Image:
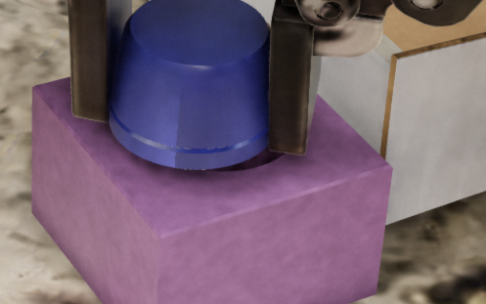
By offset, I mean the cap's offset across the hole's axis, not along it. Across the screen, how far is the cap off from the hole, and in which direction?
4.4 mm to the left
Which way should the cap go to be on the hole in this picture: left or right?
right
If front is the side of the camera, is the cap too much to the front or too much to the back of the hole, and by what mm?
Too much to the front, 11.8 mm.
